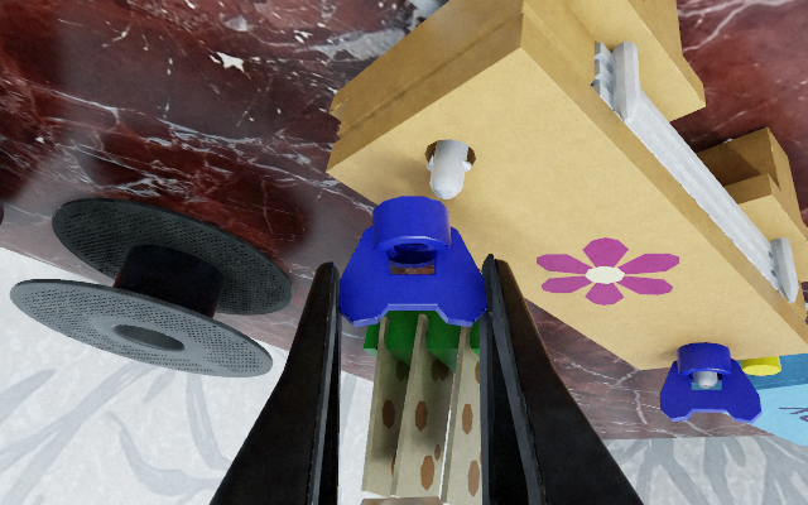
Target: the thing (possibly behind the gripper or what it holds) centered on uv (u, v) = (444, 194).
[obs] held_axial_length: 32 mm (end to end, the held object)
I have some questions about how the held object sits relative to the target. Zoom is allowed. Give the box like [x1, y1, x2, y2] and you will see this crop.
[330, 140, 490, 300]
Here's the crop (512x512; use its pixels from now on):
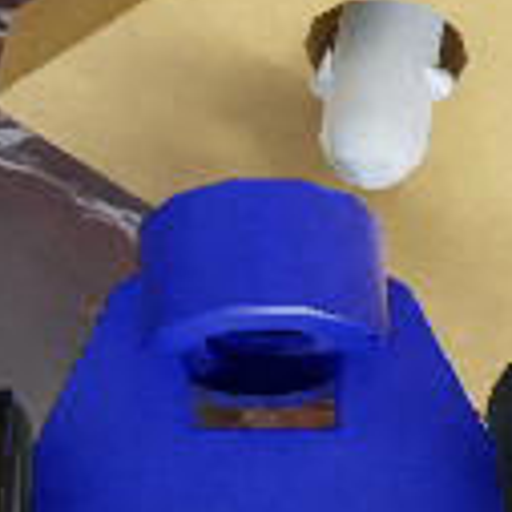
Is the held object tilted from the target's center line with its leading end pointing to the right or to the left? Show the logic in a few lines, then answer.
Leading end at [259, 234]
20 mm back along its center line: [263, 449]
If it were straight, that would be at [221, 438]
The difference has a component of 43.2 px to the right
At about 12.17 px/mm, that's 43.2 / 12.17 = 3.5 mm
Its back end leans asin(3.5 / 20) = 10° that way, so its leading end points to the left
So: left
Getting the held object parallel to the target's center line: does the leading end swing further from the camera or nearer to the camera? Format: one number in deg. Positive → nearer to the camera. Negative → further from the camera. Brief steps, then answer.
If it were straight, the held object would be seen about 58° from end-on
It's seen about 62° from end-on
Its back end leans 62 - 58 = 4° further from the camera, so its leading end points nearer to the camera
So: -4
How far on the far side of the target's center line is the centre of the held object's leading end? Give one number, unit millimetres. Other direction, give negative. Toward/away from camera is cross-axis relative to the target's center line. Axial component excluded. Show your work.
Leading end at [259, 234], target at [367, 172]
Gap along the axis ≈ 5.6 mm
Pushed straight on, it lands at [269, 181]
Its miss has a component of 25.0 px further from the camera
Scale that way ≈ 6.49 px/mm
Offset = 25.0 / 6.49 = 3.9 mm
So: 3.9
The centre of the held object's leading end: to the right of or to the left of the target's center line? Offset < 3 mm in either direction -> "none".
left
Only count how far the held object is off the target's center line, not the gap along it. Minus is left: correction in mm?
8.4 mm
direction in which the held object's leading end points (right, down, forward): [-0.01, -0.92, 0.40]
